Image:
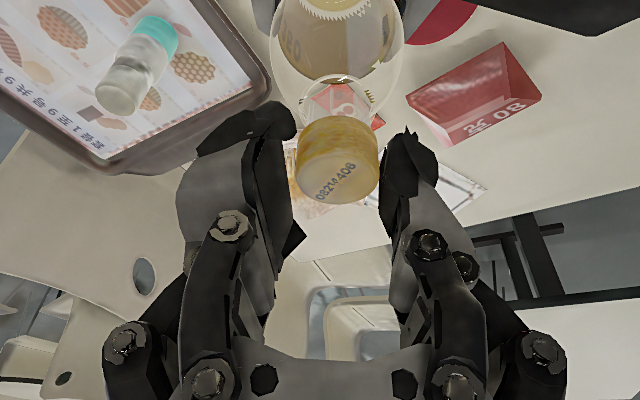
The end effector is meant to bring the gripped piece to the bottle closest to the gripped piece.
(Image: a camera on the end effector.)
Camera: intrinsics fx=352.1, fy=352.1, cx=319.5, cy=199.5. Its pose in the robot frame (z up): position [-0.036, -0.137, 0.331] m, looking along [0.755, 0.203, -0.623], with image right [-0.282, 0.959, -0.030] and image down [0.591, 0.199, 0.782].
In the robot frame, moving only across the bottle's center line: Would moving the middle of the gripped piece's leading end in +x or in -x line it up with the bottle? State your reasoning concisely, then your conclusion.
Move right ≈ 0.3 mm, along [-0.32, 0.95, 0.00]
Move away from the camera ≈ -3.3 mm, along [0.95, 0.32, 0.00]
x: 0.3 × -0.32 + -3.3 × 0.95 = -3.2 mm
Final answer: -x

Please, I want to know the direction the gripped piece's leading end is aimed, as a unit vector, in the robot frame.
[-0.03, -0.01, -1.00]

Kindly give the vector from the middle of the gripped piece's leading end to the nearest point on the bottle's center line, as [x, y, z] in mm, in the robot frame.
[-3.2, -0.8, 0.0]

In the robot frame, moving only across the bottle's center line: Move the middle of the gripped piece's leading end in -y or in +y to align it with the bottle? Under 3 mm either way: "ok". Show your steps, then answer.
Move right ≈ 0.3 mm, along [-0.32, 0.95, 0.00]
Move away from the camera ≈ -3.3 mm, along [0.95, 0.32, 0.00]
y: 0.3 × 0.95 + -3.3 × 0.32 = -0.8 mm
Final answer: ok

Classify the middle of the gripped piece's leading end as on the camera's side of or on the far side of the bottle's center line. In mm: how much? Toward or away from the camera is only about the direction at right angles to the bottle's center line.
Far side, 3.3 mm

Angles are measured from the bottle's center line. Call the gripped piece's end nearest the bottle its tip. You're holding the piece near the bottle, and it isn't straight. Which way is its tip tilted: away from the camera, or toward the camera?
toward

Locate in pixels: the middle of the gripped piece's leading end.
(337, 145)

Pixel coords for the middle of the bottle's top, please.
(337, 136)

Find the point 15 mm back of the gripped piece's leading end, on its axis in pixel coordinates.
(337, 177)

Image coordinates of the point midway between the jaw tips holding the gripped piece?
(337, 148)

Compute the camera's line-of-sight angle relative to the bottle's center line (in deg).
41 deg

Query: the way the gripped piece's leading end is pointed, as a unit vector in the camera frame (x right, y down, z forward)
[0.03, -0.80, 0.60]

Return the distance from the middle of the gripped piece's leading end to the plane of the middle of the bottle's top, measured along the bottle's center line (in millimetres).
1.2 mm

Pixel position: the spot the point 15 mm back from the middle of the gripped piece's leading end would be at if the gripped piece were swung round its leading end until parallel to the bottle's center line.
(337, 176)

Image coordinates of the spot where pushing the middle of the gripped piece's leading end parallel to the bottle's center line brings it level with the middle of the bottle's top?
(337, 143)
